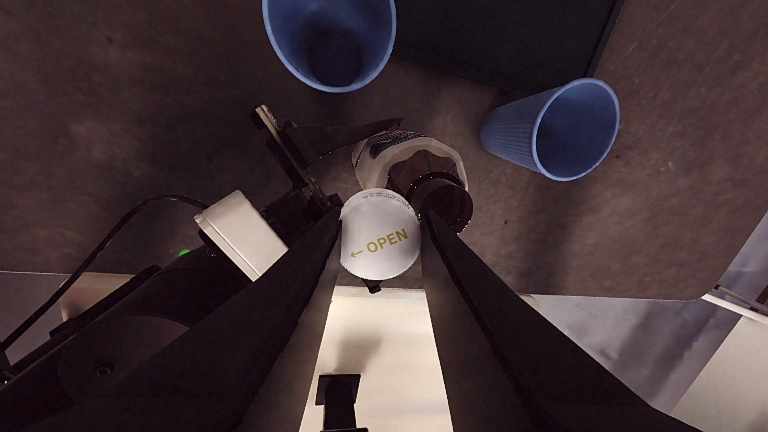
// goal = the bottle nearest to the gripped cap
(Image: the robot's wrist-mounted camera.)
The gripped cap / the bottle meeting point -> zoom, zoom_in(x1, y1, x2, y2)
zoom_in(240, 70, 540, 370)
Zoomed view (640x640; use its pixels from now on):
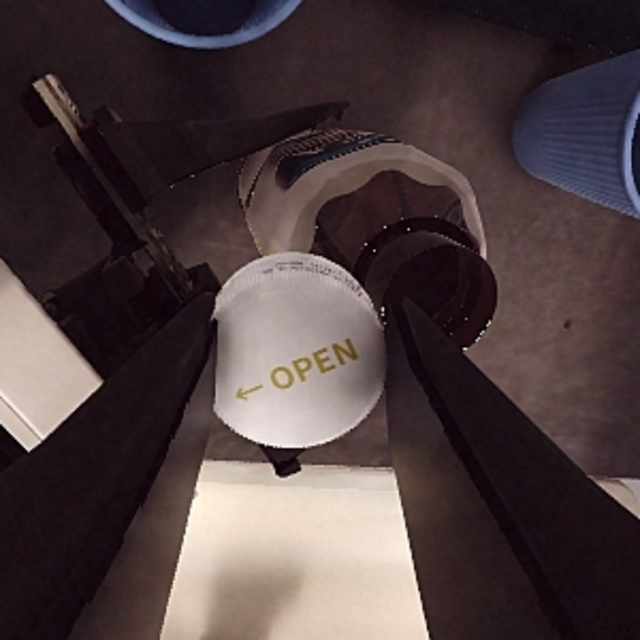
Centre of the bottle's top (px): [440, 304]
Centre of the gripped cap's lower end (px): [292, 332]
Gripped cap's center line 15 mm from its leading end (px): [293, 370]
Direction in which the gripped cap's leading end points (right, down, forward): [-0.03, -0.36, 0.93]
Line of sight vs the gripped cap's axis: 23°
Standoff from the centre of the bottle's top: 6 mm
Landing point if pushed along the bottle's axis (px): [288, 320]
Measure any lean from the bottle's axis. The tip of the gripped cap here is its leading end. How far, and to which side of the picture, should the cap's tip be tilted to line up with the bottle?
8° to the left
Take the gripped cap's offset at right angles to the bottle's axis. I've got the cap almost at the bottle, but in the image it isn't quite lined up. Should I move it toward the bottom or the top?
top
